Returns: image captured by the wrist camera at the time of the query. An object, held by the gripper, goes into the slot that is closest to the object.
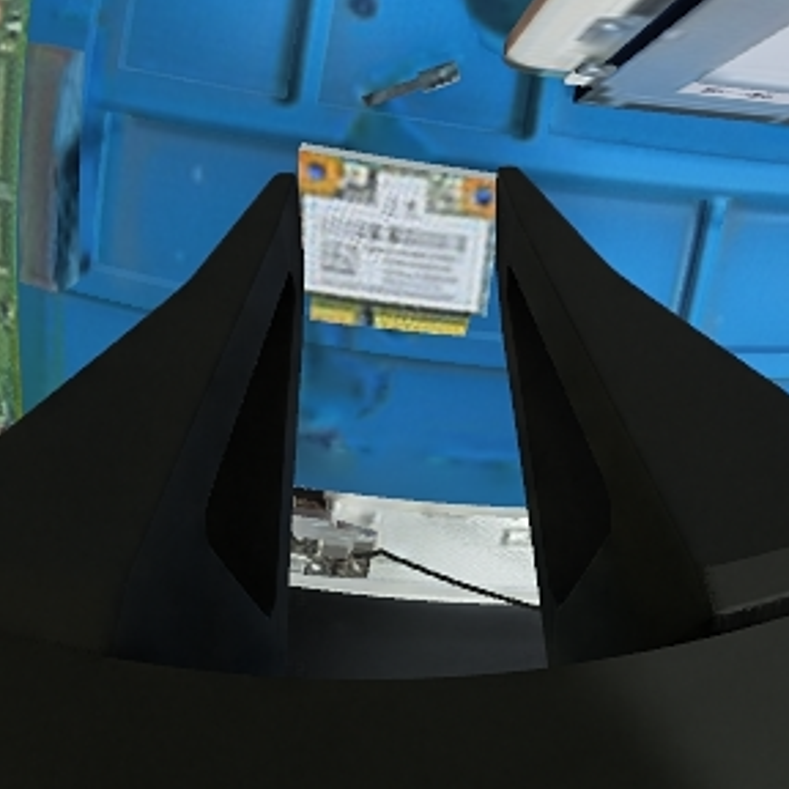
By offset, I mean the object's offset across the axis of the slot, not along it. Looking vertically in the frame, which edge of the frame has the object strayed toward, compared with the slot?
The top edge
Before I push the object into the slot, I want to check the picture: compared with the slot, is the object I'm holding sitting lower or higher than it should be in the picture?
higher
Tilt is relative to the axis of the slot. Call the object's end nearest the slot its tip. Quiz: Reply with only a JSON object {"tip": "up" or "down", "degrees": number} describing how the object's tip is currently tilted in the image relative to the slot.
{"tip": "up", "degrees": 10.1}
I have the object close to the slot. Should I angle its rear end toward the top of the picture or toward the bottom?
Top
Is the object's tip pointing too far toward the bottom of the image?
No
